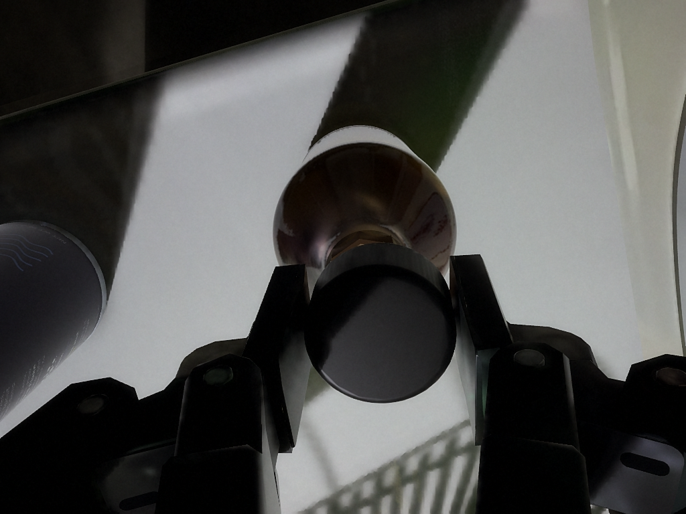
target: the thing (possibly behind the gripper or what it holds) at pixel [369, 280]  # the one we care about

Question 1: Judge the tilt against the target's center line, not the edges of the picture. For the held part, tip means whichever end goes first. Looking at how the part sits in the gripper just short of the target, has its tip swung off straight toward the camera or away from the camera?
Its tip has swung 3° toward the camera.

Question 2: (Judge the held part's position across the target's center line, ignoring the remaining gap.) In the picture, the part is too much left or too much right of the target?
Too much right

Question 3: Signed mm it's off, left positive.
-2 mm

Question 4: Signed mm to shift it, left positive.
2 mm

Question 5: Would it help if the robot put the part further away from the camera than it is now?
Yes

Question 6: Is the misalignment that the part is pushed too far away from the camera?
No

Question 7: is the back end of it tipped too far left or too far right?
left

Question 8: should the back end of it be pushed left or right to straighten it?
right

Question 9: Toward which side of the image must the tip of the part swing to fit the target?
Left
